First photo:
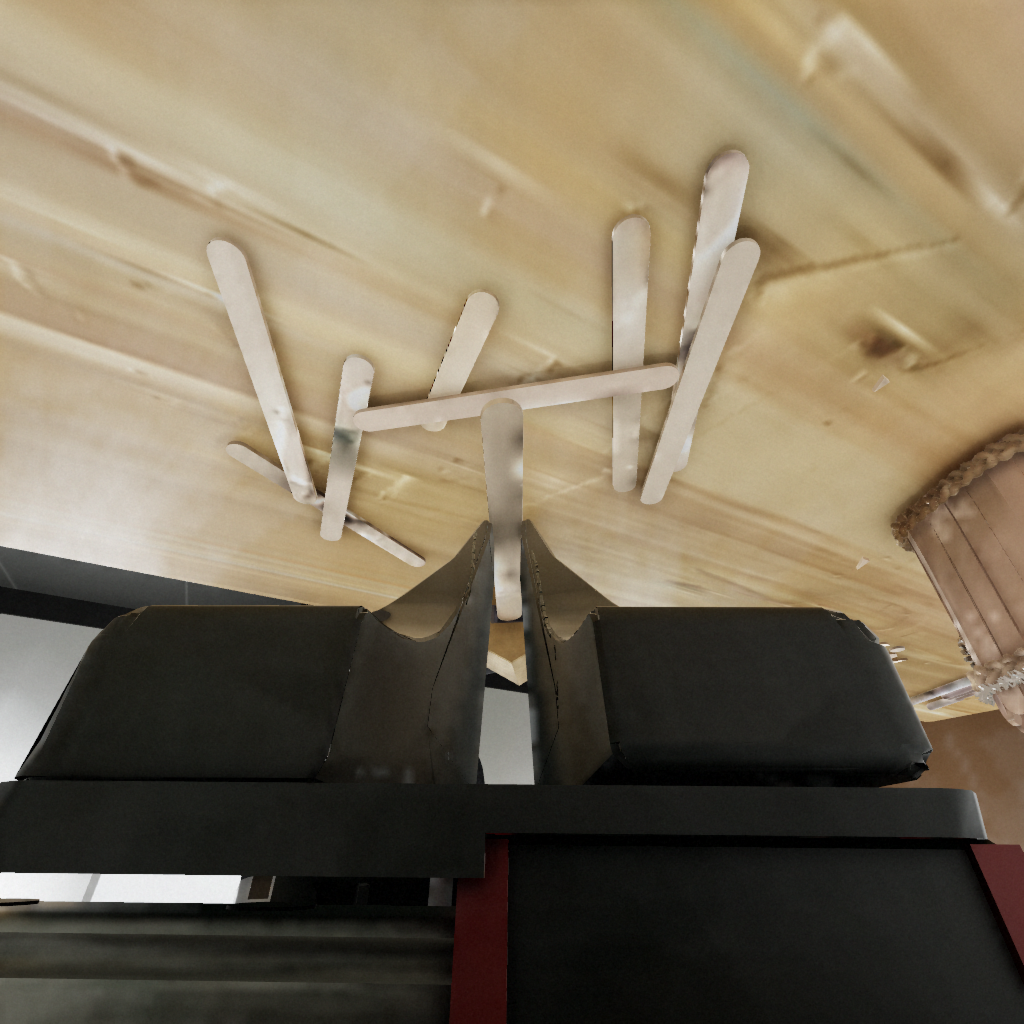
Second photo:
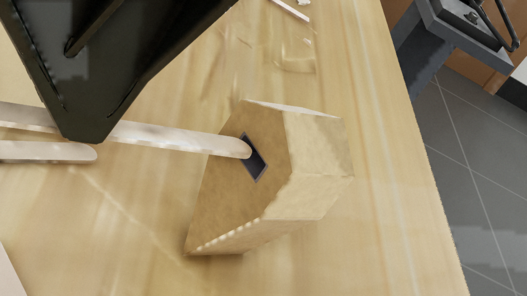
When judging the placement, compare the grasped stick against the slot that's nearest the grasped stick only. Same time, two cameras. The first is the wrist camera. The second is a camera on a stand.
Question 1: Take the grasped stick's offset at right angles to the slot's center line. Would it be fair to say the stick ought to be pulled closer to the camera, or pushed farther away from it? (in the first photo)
pushed
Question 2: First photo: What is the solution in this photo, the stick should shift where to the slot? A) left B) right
B
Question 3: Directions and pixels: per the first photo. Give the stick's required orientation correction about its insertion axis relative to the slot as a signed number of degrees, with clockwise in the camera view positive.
5°
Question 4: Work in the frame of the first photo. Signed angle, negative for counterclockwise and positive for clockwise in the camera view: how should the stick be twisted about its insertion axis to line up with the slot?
5°
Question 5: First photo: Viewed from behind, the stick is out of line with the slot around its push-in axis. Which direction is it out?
Counterclockwise
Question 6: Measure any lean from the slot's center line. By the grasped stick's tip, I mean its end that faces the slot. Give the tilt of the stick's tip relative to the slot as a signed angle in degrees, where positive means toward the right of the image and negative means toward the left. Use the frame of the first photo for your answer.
-6°
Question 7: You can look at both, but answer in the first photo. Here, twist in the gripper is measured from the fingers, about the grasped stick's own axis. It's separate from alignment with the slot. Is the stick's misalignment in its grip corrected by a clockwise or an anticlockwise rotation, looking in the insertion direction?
Clockwise
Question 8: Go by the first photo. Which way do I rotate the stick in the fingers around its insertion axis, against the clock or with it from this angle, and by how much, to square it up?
With the clock, 6°
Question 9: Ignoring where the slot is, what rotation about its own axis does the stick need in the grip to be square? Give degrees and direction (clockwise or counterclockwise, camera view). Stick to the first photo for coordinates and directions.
6° clockwise
